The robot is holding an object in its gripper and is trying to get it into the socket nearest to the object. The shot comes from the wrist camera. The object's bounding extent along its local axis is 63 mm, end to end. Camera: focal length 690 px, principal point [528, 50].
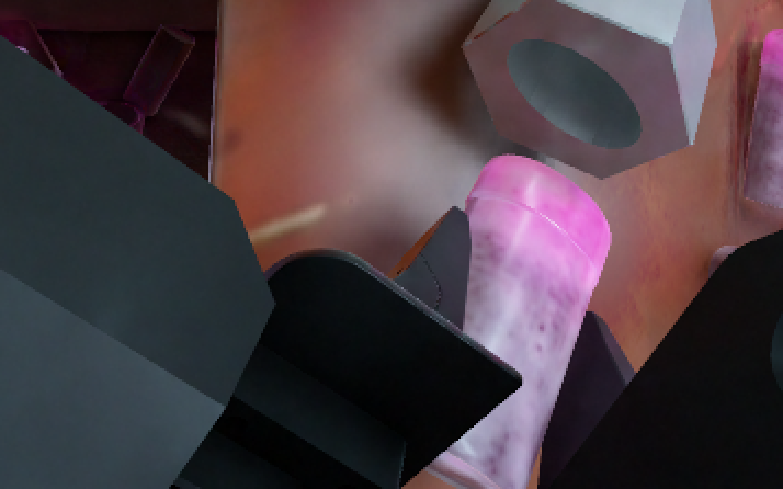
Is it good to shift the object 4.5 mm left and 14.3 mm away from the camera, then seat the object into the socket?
No. That move goes the wrong way. Tilt the object's back end 3° towards the camera, pivoting on its leading end. Shift the object 4.5 mm left and 14.3 mm towards the camera. Then guide it straight in.
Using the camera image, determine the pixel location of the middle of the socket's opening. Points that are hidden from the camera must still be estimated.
[574, 96]
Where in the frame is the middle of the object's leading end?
[553, 193]
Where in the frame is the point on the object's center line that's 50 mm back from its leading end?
[469, 394]
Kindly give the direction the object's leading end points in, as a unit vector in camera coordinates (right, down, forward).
[0.35, -0.65, 0.67]
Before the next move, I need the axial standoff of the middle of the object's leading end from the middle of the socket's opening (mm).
19.3 mm
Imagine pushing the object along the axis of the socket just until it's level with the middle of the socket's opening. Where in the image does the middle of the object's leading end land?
[576, 137]
